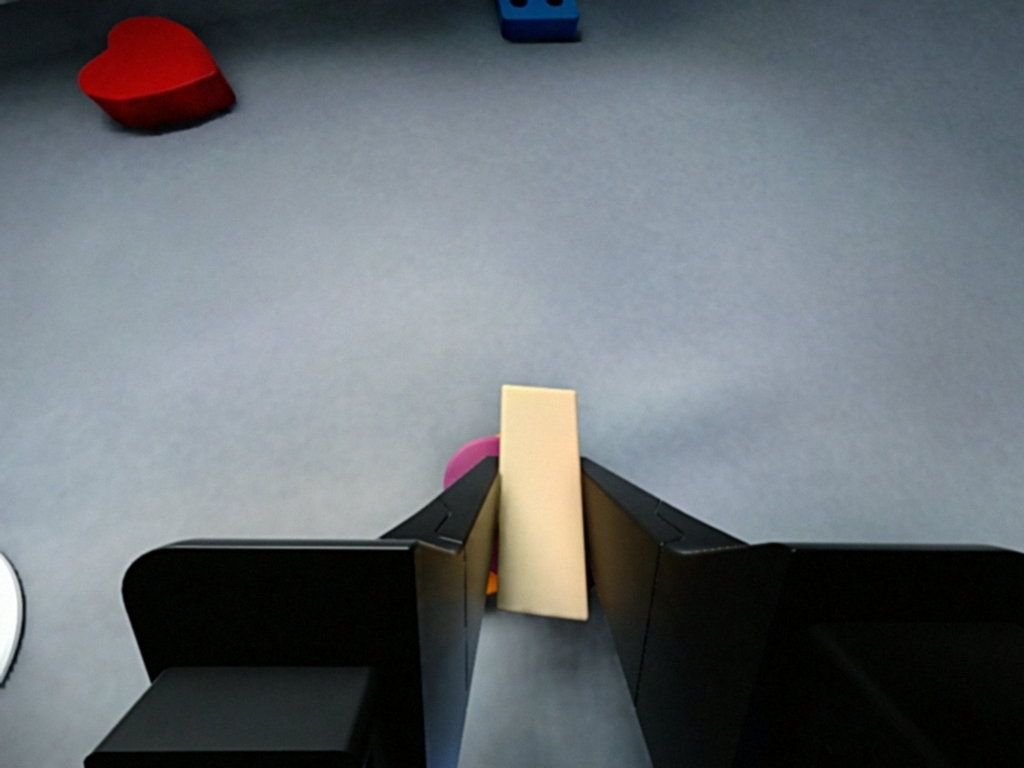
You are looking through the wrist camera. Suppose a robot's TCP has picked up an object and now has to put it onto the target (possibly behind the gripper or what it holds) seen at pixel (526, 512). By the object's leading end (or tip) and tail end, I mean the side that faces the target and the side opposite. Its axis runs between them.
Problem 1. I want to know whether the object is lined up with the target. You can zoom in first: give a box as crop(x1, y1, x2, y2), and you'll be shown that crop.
crop(410, 350, 740, 680)
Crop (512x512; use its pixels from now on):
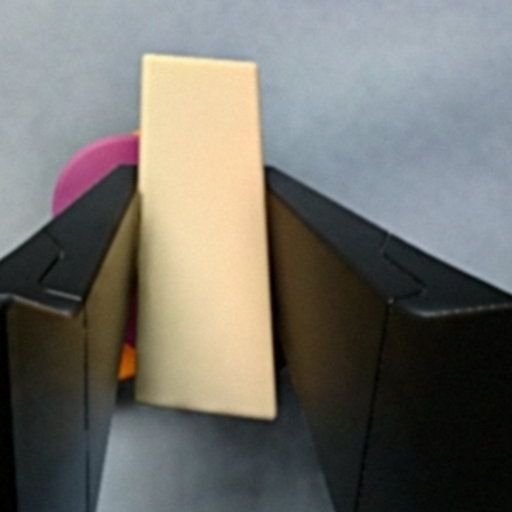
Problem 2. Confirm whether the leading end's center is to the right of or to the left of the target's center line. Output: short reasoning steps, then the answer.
Leading end at [191, 219], target at [180, 252]
Gap along the axis ≈ 1.3 mm
Pushed straight on, it lands at [191, 218]
Its miss has a component of 10.8 px right
Scale that way ≈ 4.7 px/mm
Offset = 10.8 / 4.7 = 2.3 mm
Answer: Right
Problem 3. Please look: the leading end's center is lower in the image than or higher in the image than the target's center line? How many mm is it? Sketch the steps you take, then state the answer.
Leading end at [191, 219], target at [180, 252]
Gap along the axis ≈ 1.3 mm
Pushed straight on, it lands at [191, 218]
Its miss has a component of 33.8 px toward the top of the picture
Scale that way ≈ 4.97 px/mm
Offset = 33.8 / 4.97 = 6.8 mm
Answer: Higher, 6.8 mm
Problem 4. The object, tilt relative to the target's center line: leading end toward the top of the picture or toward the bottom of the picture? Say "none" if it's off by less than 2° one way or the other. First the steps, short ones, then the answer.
Leading end at [191, 219]
20 mm back along its center line: [203, 221]
If it were straight, that would be at [205, 223]
The difference has a component of 1.7 px toward the top of the picture
At about 5.97 px/mm, that's 1.7 / 5.97 = 0.3 mm
Its tail end leans asin(0.3 / 20) = 1° that way, so its leading end points toward the bottom of the picture
Answer: none
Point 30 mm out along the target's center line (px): [199, 271]
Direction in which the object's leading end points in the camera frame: [-0.04, 0.27, 0.96]
